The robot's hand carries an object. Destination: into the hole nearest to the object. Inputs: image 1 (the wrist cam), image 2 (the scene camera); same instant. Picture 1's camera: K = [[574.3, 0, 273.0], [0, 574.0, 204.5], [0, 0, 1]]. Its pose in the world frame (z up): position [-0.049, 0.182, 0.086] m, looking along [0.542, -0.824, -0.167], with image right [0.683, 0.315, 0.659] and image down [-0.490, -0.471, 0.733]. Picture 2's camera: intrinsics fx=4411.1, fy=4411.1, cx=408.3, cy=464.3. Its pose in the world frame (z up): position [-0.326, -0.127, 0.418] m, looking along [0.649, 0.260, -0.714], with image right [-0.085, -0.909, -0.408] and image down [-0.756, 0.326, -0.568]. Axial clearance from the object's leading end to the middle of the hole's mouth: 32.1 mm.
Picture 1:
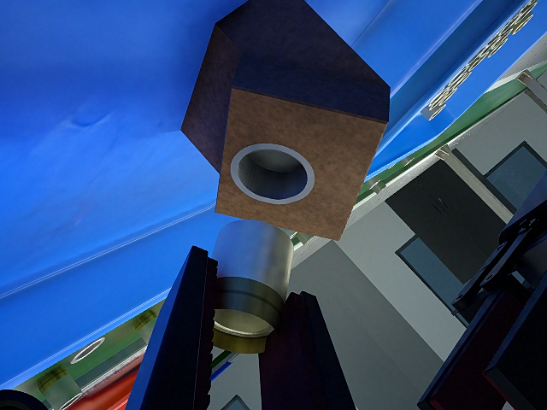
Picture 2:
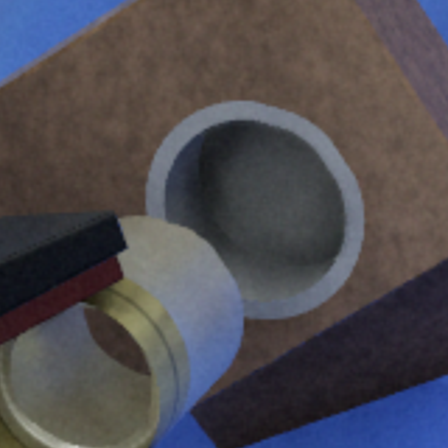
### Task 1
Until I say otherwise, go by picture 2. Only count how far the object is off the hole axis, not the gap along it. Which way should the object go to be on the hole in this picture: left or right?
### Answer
right
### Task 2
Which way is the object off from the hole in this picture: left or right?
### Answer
left
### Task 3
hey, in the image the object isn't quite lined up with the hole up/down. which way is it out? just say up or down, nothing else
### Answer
down
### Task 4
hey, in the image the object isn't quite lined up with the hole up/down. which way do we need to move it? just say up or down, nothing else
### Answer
up
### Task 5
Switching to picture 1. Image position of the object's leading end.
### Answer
(255, 244)
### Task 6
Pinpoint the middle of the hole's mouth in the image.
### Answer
(272, 175)
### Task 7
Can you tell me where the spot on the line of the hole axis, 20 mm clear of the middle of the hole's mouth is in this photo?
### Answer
(261, 219)
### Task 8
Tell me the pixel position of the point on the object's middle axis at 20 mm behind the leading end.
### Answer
(242, 300)
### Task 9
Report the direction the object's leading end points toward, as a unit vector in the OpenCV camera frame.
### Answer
[0.16, -0.74, 0.65]
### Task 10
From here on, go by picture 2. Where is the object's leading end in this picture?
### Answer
(152, 307)
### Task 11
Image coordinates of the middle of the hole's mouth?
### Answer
(254, 211)
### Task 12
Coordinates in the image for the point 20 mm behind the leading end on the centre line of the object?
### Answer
(95, 363)
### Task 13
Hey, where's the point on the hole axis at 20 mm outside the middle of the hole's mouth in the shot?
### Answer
(203, 261)
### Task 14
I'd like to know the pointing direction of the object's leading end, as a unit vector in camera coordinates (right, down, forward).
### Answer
[0.28, -0.36, 0.89]
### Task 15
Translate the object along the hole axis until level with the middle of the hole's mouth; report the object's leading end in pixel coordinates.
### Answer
(236, 223)
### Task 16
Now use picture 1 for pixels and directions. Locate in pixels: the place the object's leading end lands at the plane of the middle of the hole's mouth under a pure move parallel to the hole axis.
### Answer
(273, 169)
